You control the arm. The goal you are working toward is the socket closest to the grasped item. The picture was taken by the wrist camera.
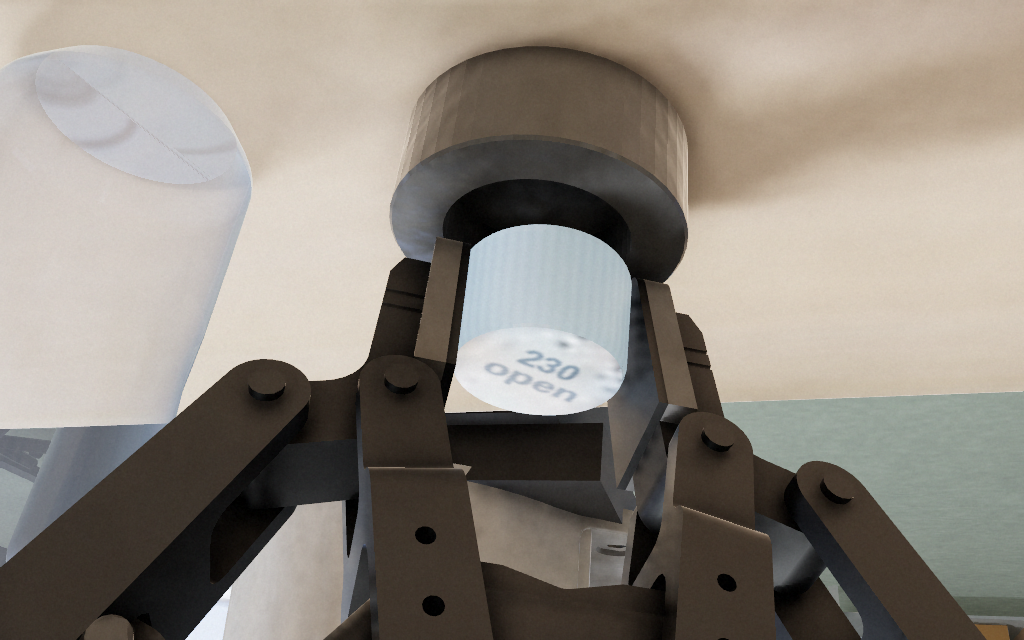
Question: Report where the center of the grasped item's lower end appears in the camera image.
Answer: [545, 278]

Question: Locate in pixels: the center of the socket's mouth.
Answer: [536, 241]

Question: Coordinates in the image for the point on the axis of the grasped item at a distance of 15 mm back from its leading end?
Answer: [539, 342]

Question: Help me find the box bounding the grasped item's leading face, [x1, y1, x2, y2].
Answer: [460, 222, 631, 327]

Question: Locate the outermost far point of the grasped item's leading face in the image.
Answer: [540, 326]

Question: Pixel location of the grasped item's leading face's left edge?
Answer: [460, 270]

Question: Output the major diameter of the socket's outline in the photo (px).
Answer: 190

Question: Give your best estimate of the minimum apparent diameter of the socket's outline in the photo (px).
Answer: 112

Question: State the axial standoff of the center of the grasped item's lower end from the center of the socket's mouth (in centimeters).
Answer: 0.30

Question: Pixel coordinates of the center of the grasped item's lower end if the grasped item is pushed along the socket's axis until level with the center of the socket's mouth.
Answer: [546, 266]

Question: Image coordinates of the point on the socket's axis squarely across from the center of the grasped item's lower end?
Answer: [535, 254]

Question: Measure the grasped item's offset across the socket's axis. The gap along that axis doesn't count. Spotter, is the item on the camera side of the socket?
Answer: No

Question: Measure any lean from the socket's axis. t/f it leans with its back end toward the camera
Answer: true

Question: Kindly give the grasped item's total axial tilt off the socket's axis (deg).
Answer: 4
